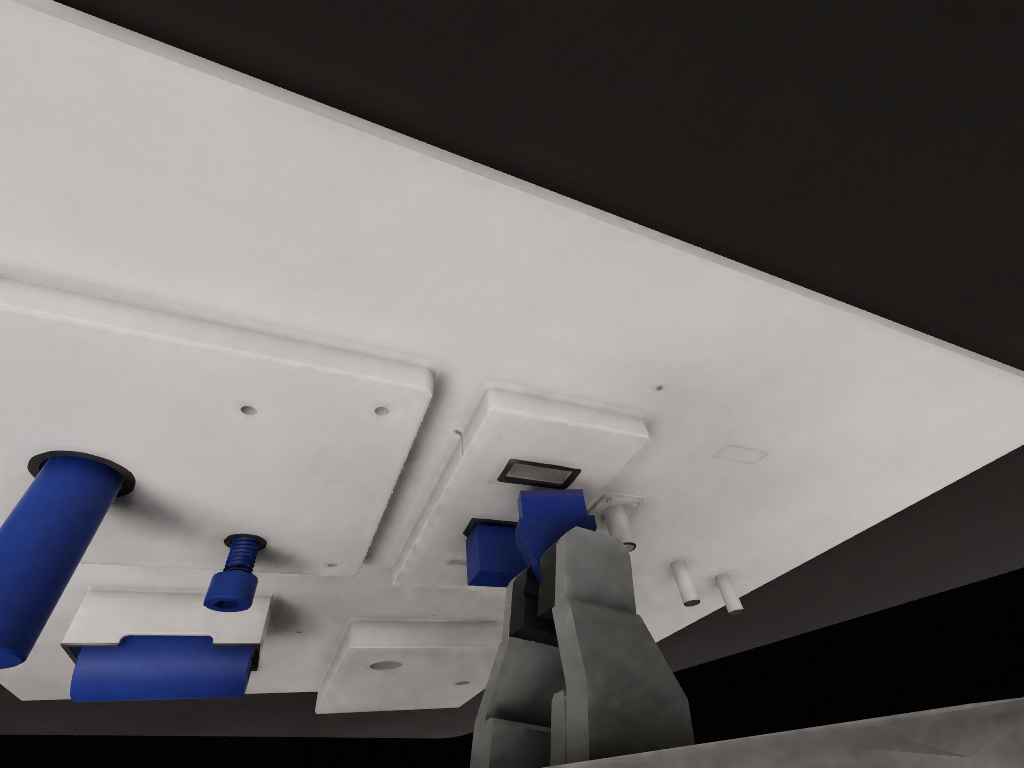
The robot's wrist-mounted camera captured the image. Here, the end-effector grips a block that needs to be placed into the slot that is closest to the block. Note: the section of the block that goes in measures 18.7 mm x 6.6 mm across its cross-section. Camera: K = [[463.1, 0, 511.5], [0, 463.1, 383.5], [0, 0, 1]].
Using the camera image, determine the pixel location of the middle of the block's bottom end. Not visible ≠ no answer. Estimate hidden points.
(549, 495)

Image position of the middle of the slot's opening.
(539, 475)

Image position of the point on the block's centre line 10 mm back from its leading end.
(554, 527)

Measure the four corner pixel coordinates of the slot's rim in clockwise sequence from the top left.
(514, 462), (575, 472), (562, 486), (503, 478)

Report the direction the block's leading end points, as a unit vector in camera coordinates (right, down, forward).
[-0.09, -0.76, 0.64]

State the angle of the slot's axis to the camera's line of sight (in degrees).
58°

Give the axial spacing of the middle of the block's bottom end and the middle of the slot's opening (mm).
6.7 mm

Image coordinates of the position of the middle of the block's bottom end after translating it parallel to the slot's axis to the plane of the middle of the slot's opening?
(546, 475)

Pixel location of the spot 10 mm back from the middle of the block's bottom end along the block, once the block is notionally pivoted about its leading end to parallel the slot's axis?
(555, 526)

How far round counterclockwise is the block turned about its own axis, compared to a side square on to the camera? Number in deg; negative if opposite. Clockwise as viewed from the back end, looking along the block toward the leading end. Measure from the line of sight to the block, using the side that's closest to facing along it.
-15

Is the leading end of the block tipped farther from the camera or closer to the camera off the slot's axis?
closer

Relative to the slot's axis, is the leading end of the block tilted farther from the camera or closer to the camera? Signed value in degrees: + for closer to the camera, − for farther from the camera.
3

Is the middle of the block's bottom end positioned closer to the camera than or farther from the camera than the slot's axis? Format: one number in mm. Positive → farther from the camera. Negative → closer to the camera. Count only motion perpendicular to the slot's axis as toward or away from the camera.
1.0

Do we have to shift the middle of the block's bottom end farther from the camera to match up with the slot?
no

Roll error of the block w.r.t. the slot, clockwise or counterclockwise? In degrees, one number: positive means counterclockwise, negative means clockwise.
16

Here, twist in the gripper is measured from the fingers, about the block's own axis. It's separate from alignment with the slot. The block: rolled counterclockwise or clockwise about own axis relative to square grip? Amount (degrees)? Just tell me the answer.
counterclockwise, 16°

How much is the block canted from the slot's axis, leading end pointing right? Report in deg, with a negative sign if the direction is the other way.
1
